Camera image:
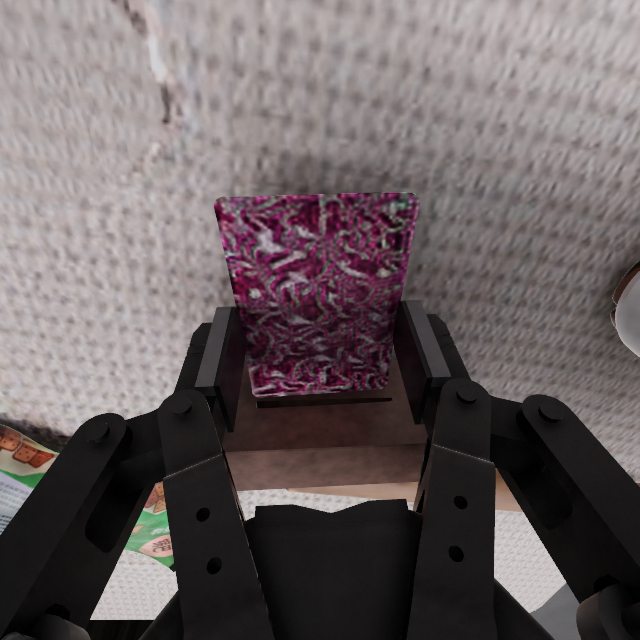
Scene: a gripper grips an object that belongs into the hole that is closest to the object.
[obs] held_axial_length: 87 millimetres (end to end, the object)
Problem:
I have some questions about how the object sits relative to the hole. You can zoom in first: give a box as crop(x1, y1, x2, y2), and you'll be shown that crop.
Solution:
crop(190, 70, 550, 430)
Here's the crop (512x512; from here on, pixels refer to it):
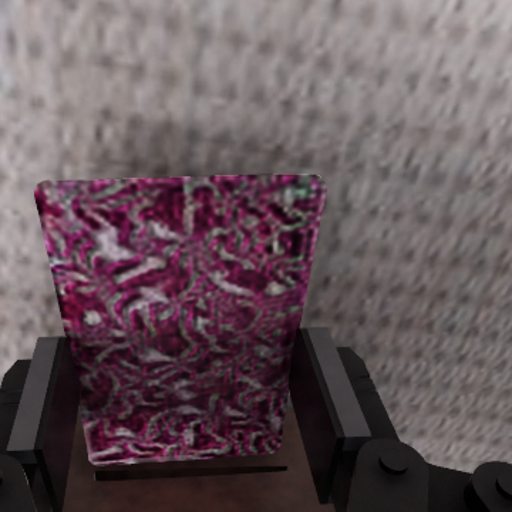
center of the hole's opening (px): (192, 473)
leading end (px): (185, 459)
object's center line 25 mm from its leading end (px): (184, 401)
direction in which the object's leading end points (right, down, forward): [0.01, 0.75, 0.66]
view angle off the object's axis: 38°
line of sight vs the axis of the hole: 44°
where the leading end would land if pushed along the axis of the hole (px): (185, 473)
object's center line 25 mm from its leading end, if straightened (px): (187, 393)
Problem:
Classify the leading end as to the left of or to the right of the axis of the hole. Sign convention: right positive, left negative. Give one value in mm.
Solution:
-2
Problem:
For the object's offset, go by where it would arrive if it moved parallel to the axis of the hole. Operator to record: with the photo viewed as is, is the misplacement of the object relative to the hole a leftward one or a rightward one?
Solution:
Leftward
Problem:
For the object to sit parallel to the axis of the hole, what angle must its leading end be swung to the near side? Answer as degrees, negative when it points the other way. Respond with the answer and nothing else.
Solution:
+8
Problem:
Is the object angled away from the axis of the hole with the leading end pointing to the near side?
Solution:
no
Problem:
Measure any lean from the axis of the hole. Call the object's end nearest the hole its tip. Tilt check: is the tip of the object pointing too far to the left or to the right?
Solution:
right
